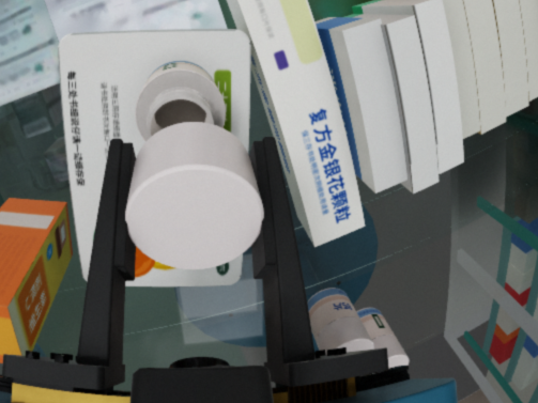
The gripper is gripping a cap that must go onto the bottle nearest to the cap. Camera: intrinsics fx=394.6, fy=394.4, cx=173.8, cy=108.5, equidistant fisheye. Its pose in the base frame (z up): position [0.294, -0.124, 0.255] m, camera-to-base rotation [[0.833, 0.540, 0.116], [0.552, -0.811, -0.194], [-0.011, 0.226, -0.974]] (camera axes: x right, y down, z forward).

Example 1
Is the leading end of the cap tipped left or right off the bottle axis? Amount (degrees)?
right, 1°
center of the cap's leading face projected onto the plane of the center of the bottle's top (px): (191, 153)

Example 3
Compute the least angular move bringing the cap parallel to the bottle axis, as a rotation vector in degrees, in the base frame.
[-10, -6, 0]
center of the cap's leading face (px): (192, 174)
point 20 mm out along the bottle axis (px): (180, 145)
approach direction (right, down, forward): [0.01, -0.23, 0.97]

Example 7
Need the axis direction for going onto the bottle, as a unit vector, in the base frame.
[0.00, 0.00, -1.00]
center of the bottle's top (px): (180, 129)

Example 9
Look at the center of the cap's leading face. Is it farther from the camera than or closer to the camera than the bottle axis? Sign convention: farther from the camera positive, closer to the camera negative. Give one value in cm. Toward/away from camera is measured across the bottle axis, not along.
+1.04

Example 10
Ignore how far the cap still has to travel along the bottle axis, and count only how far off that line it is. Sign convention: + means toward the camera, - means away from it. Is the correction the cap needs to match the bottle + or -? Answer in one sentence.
The correction is +.

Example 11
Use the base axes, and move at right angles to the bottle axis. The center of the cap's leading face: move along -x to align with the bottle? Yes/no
yes
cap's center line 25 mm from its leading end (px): (194, 221)
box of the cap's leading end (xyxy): [134, 121, 251, 218]
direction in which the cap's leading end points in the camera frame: [0.02, -0.41, 0.91]

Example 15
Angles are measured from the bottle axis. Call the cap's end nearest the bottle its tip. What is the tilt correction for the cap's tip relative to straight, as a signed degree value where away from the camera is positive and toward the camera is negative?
+11°

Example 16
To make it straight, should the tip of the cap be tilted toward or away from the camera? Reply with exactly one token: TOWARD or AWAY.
AWAY
